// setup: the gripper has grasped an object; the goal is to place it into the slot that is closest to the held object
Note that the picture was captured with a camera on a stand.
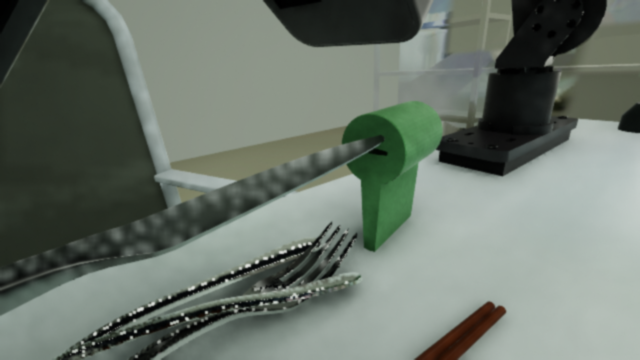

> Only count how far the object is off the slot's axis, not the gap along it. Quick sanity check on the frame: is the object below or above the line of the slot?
Above
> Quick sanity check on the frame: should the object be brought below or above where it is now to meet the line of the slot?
Below
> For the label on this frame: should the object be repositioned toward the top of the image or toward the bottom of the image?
Bottom
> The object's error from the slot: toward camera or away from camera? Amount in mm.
Toward camera, 15.0 mm.
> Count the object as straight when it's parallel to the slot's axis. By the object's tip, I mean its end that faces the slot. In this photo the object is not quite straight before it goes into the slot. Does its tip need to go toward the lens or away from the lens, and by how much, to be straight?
Away from the lens, 2°
